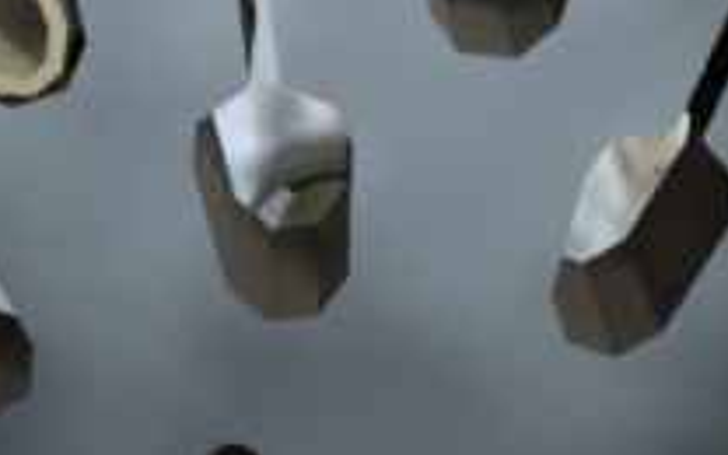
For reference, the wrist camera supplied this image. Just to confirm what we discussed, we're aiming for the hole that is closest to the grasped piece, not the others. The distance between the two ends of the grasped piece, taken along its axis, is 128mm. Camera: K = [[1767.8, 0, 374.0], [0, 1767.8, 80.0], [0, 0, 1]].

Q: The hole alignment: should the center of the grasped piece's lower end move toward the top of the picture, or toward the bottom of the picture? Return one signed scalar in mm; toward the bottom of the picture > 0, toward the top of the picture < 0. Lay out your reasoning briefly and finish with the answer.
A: Leading end at (336, 236), hole at (338, 276)
Gap along the axis ≈ 2.6 mm
Pushed straight in, it lands at (336, 230)
Its miss has a component of 45.9 px toward the top of the picture
Scale that way ≈ 8.95 px/mm
Offset = 45.9 / 8.95 = 5.1 mm
=> 5.1
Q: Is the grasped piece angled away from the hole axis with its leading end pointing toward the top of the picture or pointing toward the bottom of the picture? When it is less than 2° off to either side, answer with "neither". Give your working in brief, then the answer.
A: Leading end at (336, 236)
30 mm back along its center line: (340, 371)
If it were straight, that would be at (338, 314)
The difference has a component of 58.9 px toward the bottom of the picture
At about 10.66 px/mm, that's 58.9 / 10.66 = 5.5 mm
Its tail end leans asin(5.5 / 30) = 11° that way, so its leading end points toward the top of the picture
=> Up
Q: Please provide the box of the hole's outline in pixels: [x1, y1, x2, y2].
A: [222, 162, 453, 387]
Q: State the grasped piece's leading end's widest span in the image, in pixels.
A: 123
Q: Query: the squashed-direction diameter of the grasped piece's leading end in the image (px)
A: 112
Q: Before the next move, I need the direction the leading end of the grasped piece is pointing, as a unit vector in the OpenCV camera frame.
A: [-0.03, -0.33, 0.94]
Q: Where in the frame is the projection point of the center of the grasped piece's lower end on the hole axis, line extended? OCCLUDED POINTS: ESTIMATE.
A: (338, 282)
